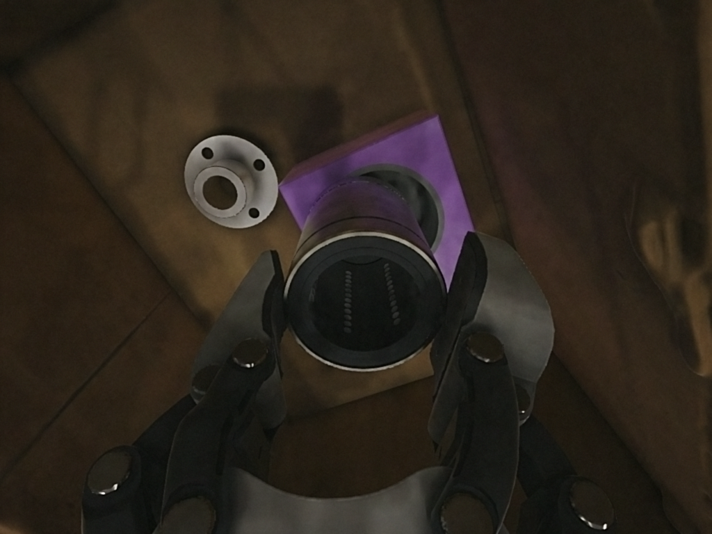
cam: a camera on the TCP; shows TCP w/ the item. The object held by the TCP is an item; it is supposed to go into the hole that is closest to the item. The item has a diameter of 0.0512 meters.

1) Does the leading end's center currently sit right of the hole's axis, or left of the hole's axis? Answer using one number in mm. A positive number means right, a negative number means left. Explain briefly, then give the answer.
Leading end at (360, 229), hole at (382, 226)
Gap along the axis ≈ 2.2 mm
Pushed straight in, it lands at (360, 227)
Its miss has a component of 22.2 px left
Scale that way ≈ 2.07 px/mm
Offset = 22.2 / 2.07 = 10.7 mm
Final answer: -10.7
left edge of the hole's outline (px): (327, 232)
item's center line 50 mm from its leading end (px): (363, 277)
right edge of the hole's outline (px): (438, 220)
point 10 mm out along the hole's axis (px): (383, 233)
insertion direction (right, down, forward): [0.00, -0.44, 0.90]
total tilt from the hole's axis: 1 degree
